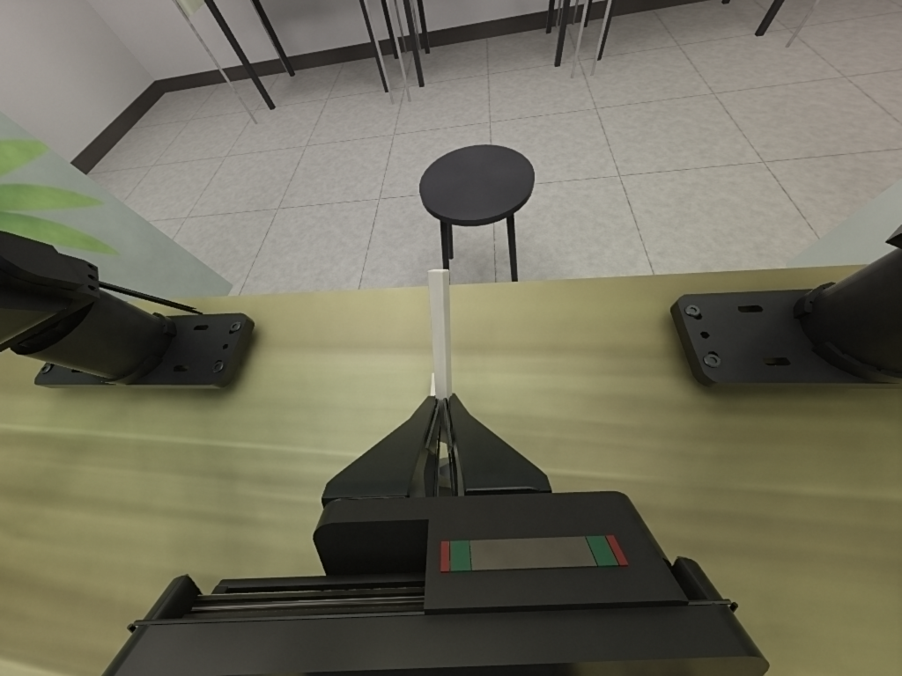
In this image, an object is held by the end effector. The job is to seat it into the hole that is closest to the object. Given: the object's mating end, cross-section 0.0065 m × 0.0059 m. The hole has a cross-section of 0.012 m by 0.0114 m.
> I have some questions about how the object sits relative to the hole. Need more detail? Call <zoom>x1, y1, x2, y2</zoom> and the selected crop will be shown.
<zoom>400, 410, 500, 510</zoom>
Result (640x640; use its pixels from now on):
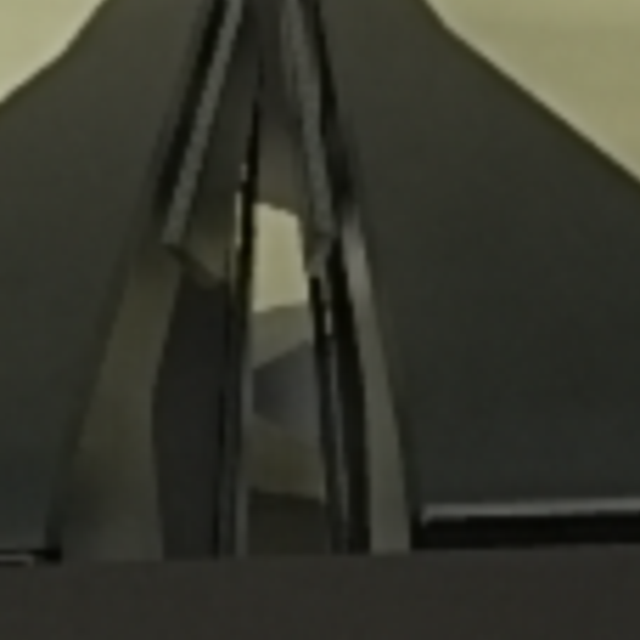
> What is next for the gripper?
Swing the object's tail end 13.5° further from the camera, pivoting on its leading end. Roll it 19.2° clockwise, as seen from its tail end. Shift the object 10.8 mm nearer to the camera. Then push it straight in.
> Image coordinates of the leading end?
(292, 190)
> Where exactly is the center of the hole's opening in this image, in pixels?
(325, 388)
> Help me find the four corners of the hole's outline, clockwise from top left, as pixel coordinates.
(216, 389), (326, 329), (434, 388), (324, 455)
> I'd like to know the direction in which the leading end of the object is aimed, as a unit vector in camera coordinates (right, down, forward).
[0.03, 0.94, 0.33]
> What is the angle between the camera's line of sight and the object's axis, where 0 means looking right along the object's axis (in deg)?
50.8
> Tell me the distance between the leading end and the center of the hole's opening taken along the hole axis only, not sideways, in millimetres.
10.5
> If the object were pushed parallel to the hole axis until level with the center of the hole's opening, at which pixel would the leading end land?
(298, 314)
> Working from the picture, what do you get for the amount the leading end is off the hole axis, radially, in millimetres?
11.0
